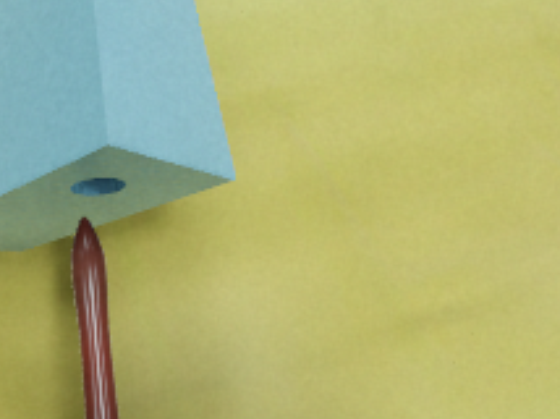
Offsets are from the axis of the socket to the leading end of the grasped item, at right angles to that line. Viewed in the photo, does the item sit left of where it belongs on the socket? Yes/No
Yes

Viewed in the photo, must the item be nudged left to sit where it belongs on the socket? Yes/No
No

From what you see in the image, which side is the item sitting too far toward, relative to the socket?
The left
